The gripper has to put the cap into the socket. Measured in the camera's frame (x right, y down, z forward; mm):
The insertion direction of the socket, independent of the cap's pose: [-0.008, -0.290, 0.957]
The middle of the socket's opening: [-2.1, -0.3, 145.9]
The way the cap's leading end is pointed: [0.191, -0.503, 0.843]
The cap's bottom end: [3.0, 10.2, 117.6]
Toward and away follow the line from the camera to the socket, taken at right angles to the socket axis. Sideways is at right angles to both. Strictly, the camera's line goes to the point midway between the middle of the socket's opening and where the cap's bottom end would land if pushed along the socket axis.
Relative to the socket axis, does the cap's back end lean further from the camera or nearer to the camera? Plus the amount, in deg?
13.6° further

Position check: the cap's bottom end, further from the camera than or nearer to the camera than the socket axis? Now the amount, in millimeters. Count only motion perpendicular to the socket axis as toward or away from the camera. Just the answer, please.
2.0 mm further

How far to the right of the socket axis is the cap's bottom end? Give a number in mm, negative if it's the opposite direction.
4.8

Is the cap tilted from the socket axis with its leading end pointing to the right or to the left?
Right
